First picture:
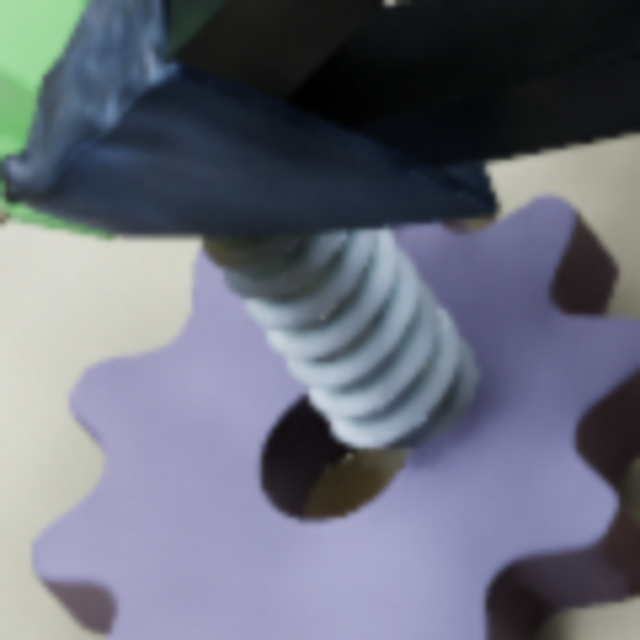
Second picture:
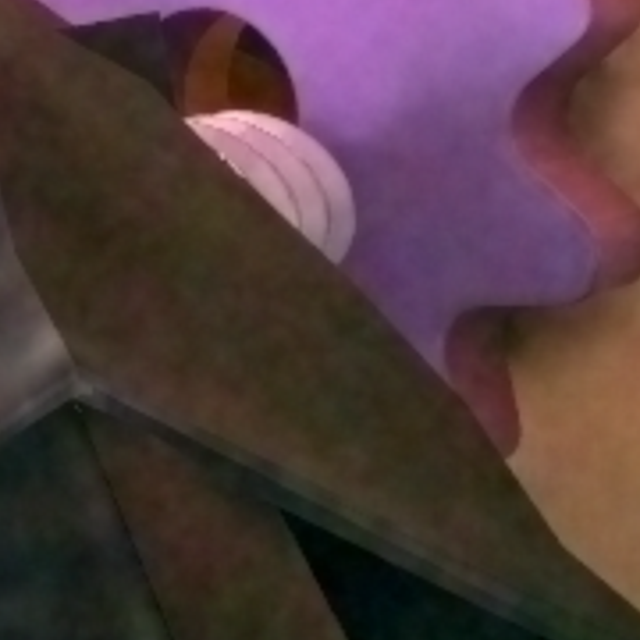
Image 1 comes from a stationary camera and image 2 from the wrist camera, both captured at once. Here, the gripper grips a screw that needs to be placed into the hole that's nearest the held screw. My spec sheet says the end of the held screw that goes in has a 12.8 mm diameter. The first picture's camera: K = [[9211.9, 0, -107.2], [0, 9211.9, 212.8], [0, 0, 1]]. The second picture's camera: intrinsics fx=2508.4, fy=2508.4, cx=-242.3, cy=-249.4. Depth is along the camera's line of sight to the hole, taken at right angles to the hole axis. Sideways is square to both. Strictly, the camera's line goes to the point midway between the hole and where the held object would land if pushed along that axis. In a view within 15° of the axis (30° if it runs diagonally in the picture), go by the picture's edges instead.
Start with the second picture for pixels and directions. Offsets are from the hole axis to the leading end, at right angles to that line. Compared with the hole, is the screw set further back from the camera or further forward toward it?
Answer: Further forward

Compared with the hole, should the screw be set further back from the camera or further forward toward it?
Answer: Further back

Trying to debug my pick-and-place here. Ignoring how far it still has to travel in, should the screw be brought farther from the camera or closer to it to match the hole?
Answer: Farther

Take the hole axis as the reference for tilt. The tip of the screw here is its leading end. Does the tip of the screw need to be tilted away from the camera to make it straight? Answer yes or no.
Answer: no

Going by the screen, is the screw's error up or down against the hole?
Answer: The error is down on the screen.
